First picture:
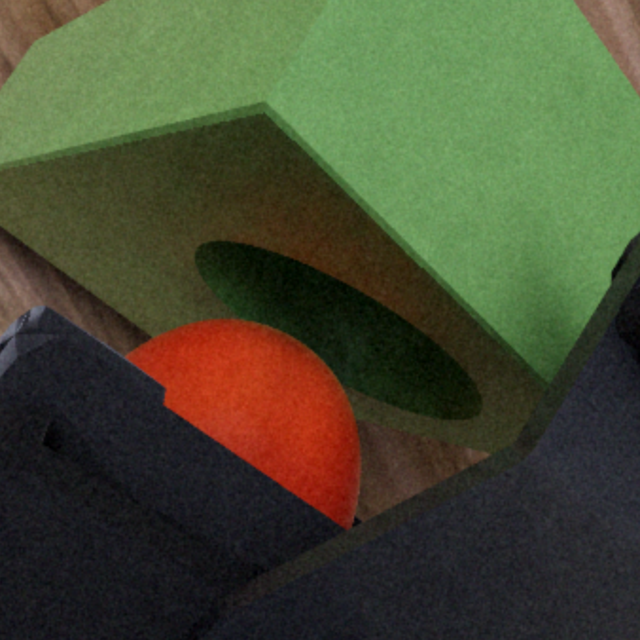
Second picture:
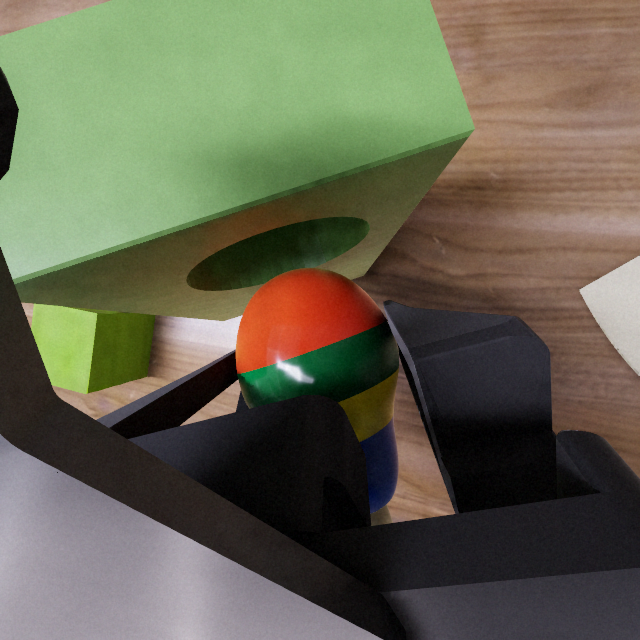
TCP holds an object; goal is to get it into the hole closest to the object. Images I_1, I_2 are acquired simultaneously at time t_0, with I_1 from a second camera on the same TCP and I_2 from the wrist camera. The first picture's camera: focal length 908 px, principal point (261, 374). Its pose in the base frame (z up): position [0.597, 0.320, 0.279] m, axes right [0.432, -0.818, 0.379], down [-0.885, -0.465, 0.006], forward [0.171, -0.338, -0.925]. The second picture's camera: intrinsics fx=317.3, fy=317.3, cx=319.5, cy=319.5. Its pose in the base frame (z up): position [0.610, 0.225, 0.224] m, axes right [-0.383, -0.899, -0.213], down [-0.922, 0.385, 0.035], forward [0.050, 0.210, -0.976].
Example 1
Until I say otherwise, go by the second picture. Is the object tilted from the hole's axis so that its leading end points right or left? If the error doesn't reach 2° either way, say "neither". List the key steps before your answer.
Leading end at (288, 273)
50 mm back along its center line: (330, 396)
If it were straight, that would be at (328, 398)
The difference has a component of 2.2 px right
At about 2.64 px/mm, that's 2.2 / 2.64 = 0.8 mm
Its back end leans asin(0.8 / 50) = 1° that way, so its leading end points left
Final answer: neither

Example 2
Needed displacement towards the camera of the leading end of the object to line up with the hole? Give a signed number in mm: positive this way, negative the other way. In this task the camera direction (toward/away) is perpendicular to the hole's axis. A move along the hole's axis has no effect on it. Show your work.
The second picture: leading end at (288, 273), hole at (281, 260)
The first picture: leading end at (290, 340), hole at (333, 336)
Let g be the gap along the axis, d the offset away from the second picture's camera, and s the offset to the right in the second picture
s ≈ 0.7 mm
In the second picture it looks 5.3 mm out along the axis: 0.97 g + 0.24 d = 5.3
In the first picture it looks -7.3 mm across the axis (right is positive): -0.61 d + 0.79 s = -7.3
Solving: g = 2.3 mm, d = 12.9 mm
Final answer: 12.9

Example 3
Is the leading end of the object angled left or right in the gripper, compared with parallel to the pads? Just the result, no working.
Left

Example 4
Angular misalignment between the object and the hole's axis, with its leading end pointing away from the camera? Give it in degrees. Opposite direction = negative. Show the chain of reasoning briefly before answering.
Leading end at (288, 273)
50 mm back along its center line: (330, 396)
If it were straight, that would be at (328, 398)
The difference has a component of 0.3 px away from the camera
At about 0.55 px/mm, that's 0.3 / 0.55 = 0.5 mm
Its back end leans asin(0.5 / 50) = 1° that way, so its leading end points towards the camera
Final answer: -1
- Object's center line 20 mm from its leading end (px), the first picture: (242, 423)
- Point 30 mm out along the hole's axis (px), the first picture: (256, 469)
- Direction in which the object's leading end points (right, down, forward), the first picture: [0.49, -0.85, 0.18]
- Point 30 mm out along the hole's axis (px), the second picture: (308, 343)
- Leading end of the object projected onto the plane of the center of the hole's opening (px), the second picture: (286, 267)
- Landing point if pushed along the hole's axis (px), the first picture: (295, 331)
